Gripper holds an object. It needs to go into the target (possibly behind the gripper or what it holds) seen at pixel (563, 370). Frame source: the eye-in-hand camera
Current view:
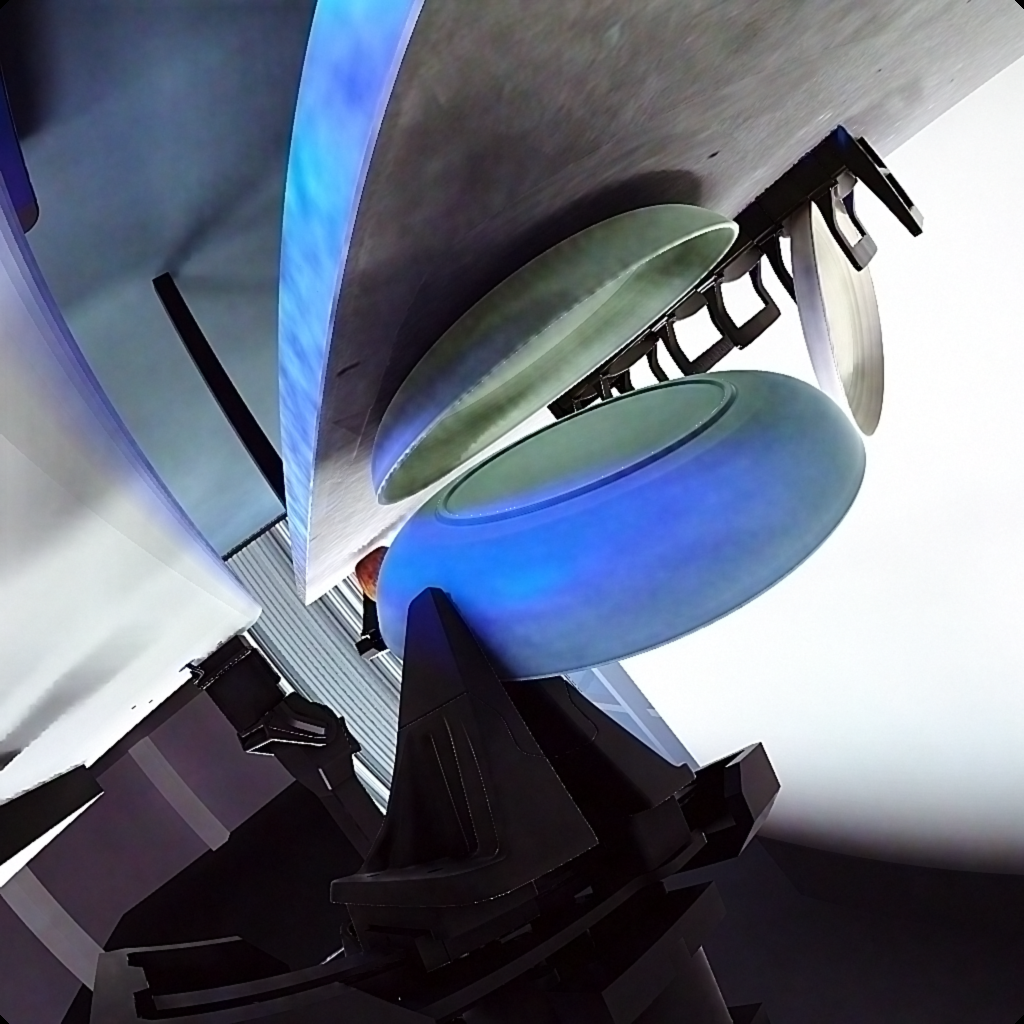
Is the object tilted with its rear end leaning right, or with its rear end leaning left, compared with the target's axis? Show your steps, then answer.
Leading end at (579, 437)
20 mm back along its center line: (599, 483)
If it were straight, that would be at (611, 479)
The difference has a component of 12.5 px left
At about 2.59 px/mm, that's 12.5 / 2.59 = 4.8 mm
Its rear end leans asin(4.8 / 20) = 14° that way, so its leading end points right
Final answer: Left
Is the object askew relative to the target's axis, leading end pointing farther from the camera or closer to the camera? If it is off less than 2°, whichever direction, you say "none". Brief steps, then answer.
If it were straight, the object would be seen about 90° from end-on
It's seen about 102° from end-on
Its rear end leans 102 - 90 = 12° farther from the camera, so its leading end points closer to the camera
Final answer: Closer
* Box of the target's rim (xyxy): [384, 227, 735, 501]
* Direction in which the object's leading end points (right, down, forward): [-0.42, -0.86, -0.28]
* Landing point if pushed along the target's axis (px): (535, 380)
